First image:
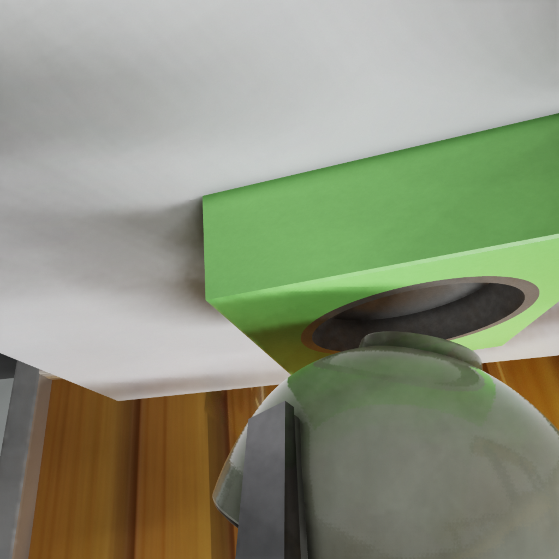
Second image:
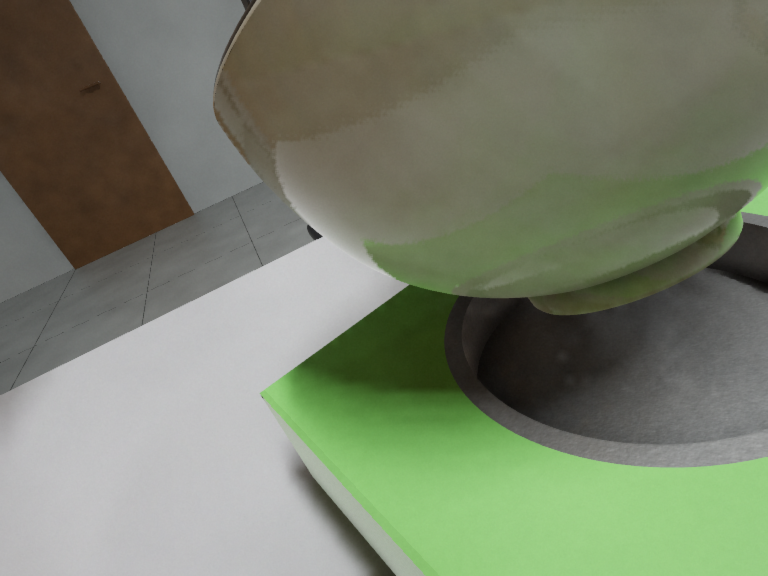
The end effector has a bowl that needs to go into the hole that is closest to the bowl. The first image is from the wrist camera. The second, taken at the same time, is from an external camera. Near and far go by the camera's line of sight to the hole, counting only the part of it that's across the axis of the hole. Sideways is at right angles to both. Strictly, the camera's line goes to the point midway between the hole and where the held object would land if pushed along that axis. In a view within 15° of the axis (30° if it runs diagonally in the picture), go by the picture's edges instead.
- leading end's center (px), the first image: (418, 350)
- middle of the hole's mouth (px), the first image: (411, 324)
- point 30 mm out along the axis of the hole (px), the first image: (433, 408)
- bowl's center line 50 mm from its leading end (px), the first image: (397, 502)
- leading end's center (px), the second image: (628, 264)
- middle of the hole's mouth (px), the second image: (632, 302)
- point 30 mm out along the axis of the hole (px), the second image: (617, 173)
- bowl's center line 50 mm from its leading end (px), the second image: (518, 37)
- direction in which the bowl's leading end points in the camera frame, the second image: [0.49, 0.86, 0.15]
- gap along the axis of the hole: 9.7 mm
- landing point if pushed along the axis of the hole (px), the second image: (632, 302)
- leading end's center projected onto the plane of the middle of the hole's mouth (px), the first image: (411, 324)

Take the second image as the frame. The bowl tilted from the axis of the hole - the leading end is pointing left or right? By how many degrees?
right, 16°

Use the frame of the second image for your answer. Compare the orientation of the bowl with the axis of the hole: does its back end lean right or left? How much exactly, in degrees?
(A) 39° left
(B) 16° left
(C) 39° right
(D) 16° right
B

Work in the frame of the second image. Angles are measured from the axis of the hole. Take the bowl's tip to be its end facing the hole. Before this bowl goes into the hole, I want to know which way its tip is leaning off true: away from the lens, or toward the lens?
Toward the lens
